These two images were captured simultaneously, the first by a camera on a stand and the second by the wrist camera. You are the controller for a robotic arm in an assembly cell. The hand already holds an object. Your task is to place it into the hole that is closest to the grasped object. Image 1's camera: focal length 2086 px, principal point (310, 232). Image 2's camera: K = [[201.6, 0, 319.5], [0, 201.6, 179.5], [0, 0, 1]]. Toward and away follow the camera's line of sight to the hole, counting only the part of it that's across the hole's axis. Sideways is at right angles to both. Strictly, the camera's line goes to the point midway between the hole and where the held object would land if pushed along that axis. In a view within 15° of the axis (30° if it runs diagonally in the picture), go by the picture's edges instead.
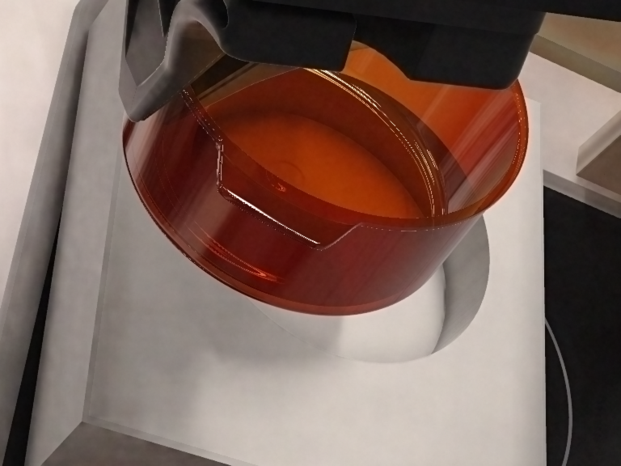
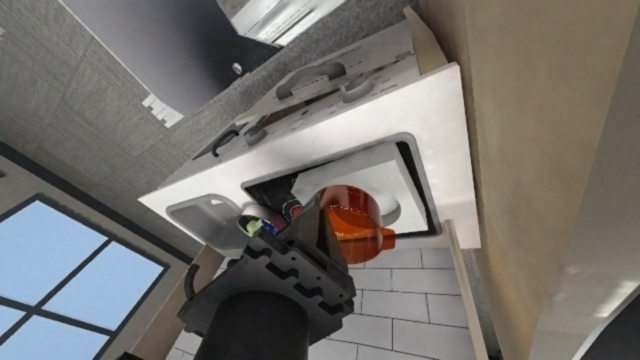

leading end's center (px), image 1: (285, 177)
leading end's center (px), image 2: (343, 211)
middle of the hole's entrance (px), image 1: (344, 209)
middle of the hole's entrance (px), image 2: (365, 209)
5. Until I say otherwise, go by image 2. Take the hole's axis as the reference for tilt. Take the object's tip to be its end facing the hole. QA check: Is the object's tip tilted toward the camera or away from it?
The tip is tilted 8° away from the camera.
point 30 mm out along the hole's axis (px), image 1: (406, 146)
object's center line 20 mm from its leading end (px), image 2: (341, 224)
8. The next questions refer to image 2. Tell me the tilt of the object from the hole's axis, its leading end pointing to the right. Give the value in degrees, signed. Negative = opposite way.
-2
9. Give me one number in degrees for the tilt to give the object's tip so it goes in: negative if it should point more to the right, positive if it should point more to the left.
-2°
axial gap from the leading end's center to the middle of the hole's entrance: 20.1 mm
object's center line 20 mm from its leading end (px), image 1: (318, 122)
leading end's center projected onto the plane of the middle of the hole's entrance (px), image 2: (346, 198)
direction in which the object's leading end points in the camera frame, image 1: [-0.38, 0.60, 0.71]
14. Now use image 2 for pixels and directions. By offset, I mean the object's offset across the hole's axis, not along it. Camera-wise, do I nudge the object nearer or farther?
farther
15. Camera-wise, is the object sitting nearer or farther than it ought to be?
nearer
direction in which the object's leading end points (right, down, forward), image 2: [0.20, -0.57, 0.79]
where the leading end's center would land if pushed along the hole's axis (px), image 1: (246, 220)
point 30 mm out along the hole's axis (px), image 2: (363, 230)
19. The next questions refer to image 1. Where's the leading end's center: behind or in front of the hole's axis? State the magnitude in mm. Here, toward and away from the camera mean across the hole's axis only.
24.4 mm in front
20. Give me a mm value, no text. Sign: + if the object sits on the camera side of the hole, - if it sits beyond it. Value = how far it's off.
24.4
